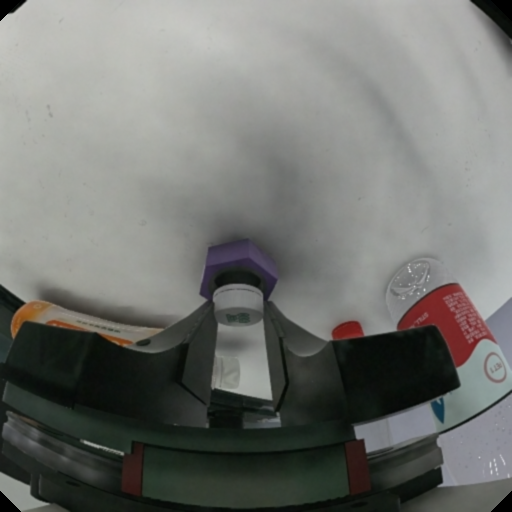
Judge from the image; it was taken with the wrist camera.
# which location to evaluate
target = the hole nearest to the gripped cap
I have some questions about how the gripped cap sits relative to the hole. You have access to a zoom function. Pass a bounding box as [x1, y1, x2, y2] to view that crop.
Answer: [200, 250, 300, 350]
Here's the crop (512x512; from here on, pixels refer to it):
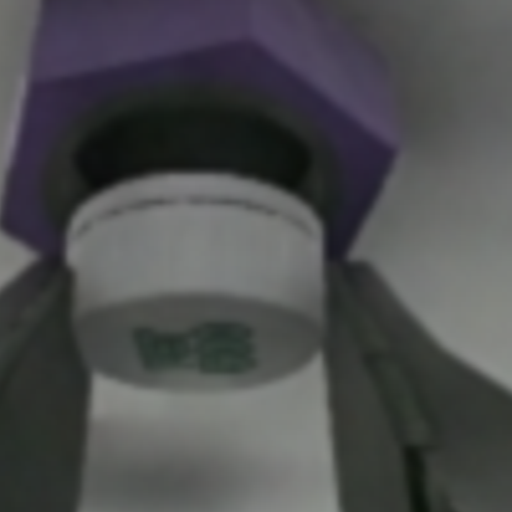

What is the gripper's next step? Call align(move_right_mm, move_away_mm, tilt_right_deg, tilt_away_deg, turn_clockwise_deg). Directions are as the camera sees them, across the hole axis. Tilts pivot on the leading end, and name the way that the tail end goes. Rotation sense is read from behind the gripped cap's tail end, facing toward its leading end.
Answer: align(-0.4, -3.3, 0, -13, 0)
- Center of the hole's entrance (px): (192, 195)
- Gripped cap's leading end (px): (195, 238)
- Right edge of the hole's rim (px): (321, 195)
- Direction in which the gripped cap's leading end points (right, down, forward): [-0.03, -0.79, 0.62]
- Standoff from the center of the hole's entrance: 4.1 mm
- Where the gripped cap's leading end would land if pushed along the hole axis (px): (195, 213)
